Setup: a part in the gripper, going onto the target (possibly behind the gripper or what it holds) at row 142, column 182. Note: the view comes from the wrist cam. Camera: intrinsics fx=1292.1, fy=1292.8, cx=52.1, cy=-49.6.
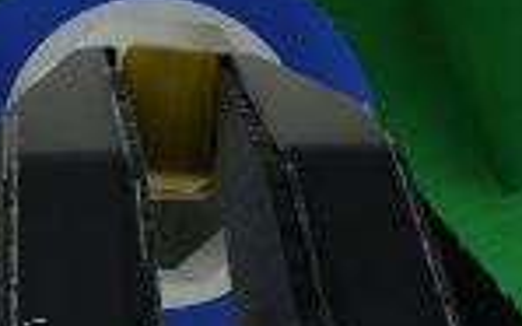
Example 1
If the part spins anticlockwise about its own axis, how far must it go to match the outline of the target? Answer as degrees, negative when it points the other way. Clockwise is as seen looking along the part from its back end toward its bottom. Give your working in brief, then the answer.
Across its bottom, its midline runs from [116, 120] to [208, 130]
Matched to the target, that would run from [115, 125] to [208, 125]
So it's rolled about 6° clockwise
=> 6

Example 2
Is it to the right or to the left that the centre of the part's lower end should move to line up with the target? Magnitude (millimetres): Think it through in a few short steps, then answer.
Bottom at [162, 125], target at [182, 142]
Gap along the axis ≈ 31.9 mm
Pushed straight on, it lands at [140, 172]
Its miss has a component of 42.3 px to the left
Scale that way ≈ 9.09 px/mm
Offset = 42.3 / 9.09 = 4.7 mm
=> right, 4.7 mm

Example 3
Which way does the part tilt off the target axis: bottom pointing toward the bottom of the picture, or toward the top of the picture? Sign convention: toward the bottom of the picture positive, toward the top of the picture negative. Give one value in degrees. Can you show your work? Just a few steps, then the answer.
Bottom at [162, 125]
10 mm back along its center line: [171, 104]
If it were straight, that would be at [172, 105]
The difference has a component of 1.0 px toward the top of the picture
At about 12.61 px/mm, that's 1.0 / 12.61 = 0.1 mm
Its back end leans asin(0.1 / 10) = 1° that way, so its bottom points toward the bottom of the picture
=> 1

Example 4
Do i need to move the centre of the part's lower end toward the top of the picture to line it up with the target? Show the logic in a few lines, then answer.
Bottom at [162, 125], target at [182, 142]
Gap along the axis ≈ 31.9 mm
Pushed straight on, it lands at [140, 172]
Its miss has a component of 29.2 px toward the bottom of the picture
Scale that way ≈ 9.12 px/mm
Offset = 29.2 / 9.12 = 3.2 mm
=> yes
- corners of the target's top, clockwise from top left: [144, 93], [217, 93], [220, 193], [146, 193]
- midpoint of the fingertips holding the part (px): [164, 79]
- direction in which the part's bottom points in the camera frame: [0.01, 0.30, 0.95]
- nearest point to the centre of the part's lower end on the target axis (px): [215, 88]
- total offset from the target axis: 5.6 mm
